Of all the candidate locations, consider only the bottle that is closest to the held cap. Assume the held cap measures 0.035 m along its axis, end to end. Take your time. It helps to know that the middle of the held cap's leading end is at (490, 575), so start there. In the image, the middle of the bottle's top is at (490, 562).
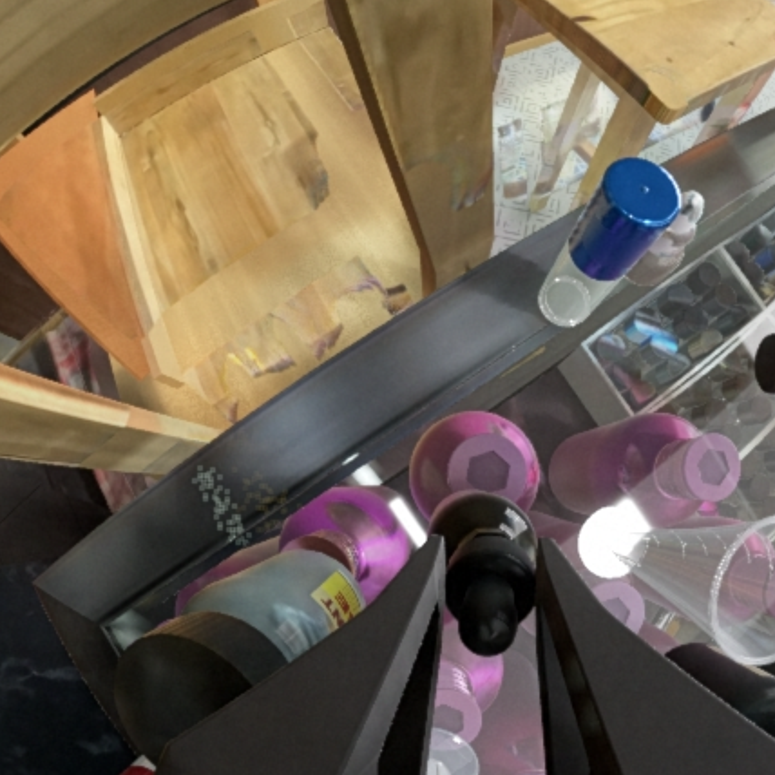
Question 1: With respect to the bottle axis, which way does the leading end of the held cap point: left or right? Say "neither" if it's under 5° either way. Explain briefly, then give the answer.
Leading end at (490, 575)
30 mm back along its center line: (487, 629)
If it were straight, that would be at (507, 604)
The difference has a component of 19.5 px left
At about 5.17 px/mm, that's 19.5 / 5.17 = 3.8 mm
Its back end leans asin(3.8 / 30) = 7° that way, so its leading end points right
Final answer: right
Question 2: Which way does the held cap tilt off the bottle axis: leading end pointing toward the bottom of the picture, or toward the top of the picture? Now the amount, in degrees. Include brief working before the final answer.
Leading end at (490, 575)
30 mm back along its center line: (487, 629)
If it were straight, that would be at (507, 604)
The difference has a component of 25.1 px toward the bottom of the picture
At about 4.78 px/mm, that's 25.1 / 4.78 = 5.3 mm
Its back end leans asin(5.3 / 30) = 10° that way, so its leading end points toward the top of the picture
Final answer: 10° up
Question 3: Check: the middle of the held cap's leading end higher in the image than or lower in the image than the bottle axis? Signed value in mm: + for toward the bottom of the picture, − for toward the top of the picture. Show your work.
Leading end at (490, 575), bottle at (490, 562)
Gap along the axis ≈ 6.3 mm
Pushed straight on, it lands at (488, 570)
Its miss has a component of 8.1 px toward the bottom of the picture
Scale that way ≈ 3.64 px/mm
Offset = 8.1 / 3.64 = 2.2 mm
Final answer: 2.2
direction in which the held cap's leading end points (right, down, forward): [0.01, 0.04, 1.00]
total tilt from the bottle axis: 12°
